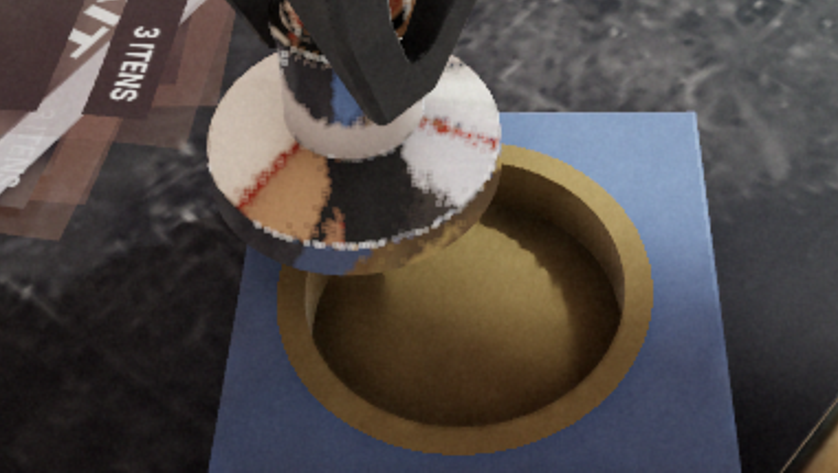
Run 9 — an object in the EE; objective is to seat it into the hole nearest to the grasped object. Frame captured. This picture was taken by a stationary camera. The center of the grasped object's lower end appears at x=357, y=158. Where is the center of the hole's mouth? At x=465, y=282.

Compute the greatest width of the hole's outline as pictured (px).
320 px

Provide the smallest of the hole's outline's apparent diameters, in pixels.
264 px

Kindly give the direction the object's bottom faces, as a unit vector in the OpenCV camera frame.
[-0.04, 0.75, 0.66]

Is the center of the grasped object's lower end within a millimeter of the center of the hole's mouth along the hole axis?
No

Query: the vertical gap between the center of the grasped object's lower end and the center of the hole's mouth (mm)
18 mm

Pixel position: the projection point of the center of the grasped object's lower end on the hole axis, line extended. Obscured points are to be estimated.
x=463, y=226

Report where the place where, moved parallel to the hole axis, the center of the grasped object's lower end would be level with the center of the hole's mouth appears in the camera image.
x=364, y=215

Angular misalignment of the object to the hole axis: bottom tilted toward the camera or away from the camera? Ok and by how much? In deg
Toward, 0.9°

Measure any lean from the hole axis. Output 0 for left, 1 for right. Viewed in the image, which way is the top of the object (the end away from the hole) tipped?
1

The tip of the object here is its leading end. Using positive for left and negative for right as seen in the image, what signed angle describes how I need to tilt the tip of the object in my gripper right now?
-1.6°

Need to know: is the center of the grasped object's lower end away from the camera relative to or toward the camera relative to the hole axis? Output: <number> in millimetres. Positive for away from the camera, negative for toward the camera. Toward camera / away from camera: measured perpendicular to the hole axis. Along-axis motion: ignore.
19

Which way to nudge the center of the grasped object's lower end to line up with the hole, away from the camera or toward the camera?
Toward

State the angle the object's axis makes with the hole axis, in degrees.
1.8°
